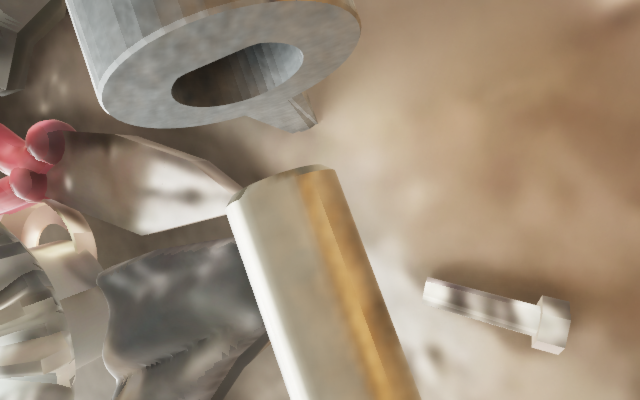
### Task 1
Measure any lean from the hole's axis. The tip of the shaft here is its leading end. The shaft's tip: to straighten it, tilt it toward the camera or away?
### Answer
Toward, by 3°.
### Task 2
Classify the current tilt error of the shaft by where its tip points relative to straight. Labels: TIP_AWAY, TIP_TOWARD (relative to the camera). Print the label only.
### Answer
TIP_AWAY
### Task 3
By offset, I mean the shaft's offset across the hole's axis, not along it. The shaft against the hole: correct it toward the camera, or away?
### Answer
toward the camera
